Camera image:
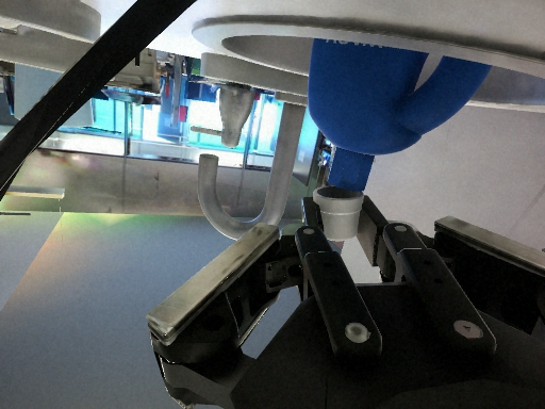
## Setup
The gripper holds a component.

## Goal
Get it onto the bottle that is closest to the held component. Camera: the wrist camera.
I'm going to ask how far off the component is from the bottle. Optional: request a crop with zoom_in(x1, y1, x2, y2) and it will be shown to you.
zoom_in(290, 150, 400, 260)
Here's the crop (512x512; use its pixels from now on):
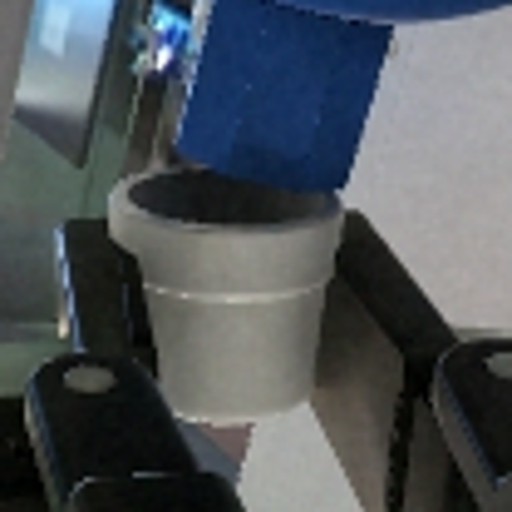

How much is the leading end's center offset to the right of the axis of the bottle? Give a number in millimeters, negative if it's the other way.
-3

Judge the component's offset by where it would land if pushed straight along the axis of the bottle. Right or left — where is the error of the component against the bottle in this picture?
Left

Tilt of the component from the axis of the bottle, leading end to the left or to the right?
left

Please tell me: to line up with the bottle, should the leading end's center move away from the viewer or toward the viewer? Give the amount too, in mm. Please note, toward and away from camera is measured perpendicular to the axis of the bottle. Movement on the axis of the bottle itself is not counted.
Hard to tell from this view: somewhere between 0 mm and 10 mm away. A closer look or another angle would help.

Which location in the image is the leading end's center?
(225, 195)

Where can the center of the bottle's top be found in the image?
(258, 162)

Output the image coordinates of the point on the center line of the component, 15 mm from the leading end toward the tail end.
(218, 322)

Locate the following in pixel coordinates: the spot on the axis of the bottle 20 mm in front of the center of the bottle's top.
(214, 326)

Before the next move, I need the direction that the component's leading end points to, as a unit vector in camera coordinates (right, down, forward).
[-0.02, -0.95, -0.32]

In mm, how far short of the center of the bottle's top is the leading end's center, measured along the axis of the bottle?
4 mm

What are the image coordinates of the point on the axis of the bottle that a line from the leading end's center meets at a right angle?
(250, 194)

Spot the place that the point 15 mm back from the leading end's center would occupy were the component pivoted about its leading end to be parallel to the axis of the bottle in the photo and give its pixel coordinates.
(192, 320)

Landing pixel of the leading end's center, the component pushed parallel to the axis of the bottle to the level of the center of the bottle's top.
(233, 163)
